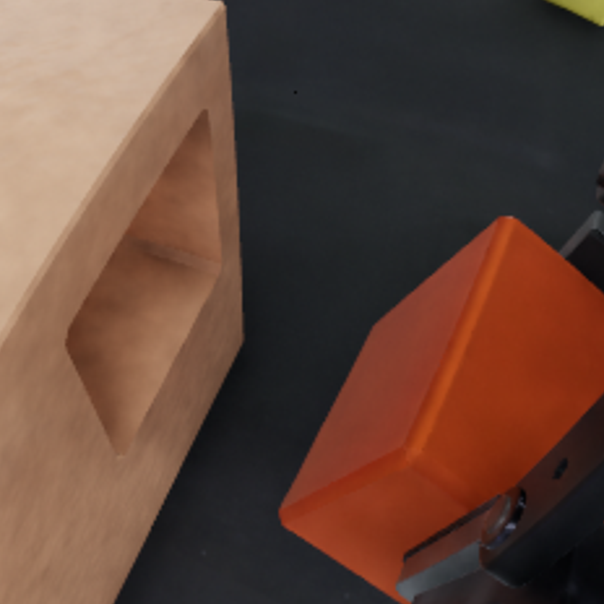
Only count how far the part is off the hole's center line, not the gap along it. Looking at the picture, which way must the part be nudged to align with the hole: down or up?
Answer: Down
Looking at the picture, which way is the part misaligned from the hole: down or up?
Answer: Up
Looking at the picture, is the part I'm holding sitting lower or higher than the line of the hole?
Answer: higher
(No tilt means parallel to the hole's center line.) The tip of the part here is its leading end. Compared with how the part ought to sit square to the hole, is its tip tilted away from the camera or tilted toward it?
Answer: Toward it
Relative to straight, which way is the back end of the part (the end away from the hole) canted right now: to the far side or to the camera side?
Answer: Far side
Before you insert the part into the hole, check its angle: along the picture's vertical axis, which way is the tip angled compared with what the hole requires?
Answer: Up
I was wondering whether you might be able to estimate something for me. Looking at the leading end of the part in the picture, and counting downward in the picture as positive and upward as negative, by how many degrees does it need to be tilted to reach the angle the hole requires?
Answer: +12°
